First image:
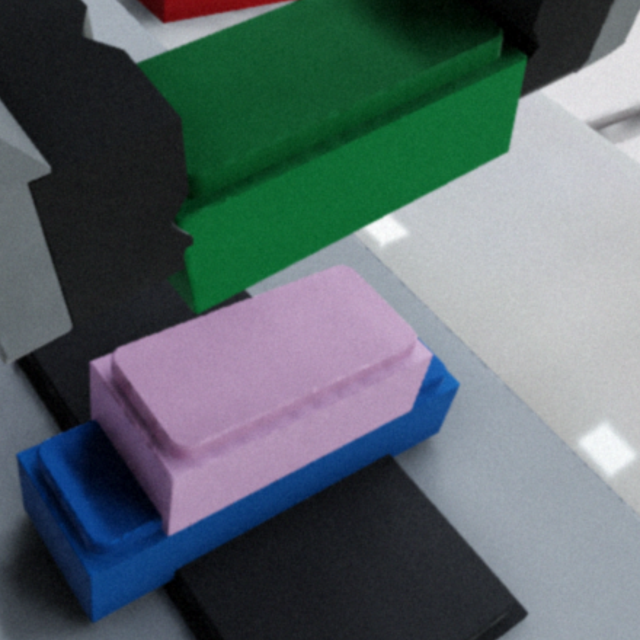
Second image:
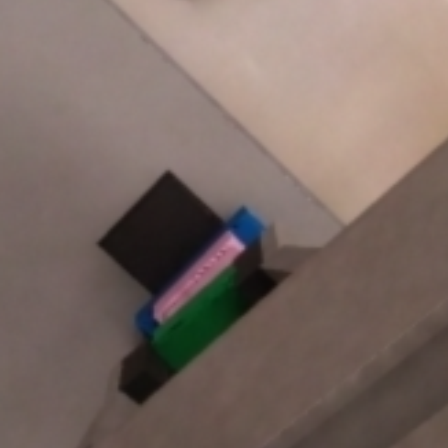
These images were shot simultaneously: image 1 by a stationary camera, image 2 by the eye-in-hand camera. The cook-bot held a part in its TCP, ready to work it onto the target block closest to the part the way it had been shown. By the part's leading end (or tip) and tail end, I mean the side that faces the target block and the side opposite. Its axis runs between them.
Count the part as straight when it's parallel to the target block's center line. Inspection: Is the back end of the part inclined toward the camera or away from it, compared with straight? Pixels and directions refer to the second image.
The back end is inclined 4.7° away from the camera.

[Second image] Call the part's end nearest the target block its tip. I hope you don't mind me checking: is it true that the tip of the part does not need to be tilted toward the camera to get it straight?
Yes

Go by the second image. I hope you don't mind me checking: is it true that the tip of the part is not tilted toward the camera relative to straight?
No

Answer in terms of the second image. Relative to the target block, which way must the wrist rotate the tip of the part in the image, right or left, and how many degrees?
Left, 11.4 degrees

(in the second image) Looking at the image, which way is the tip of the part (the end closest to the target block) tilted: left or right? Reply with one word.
right

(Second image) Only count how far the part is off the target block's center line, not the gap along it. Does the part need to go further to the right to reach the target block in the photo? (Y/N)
N

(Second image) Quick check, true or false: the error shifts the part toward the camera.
True
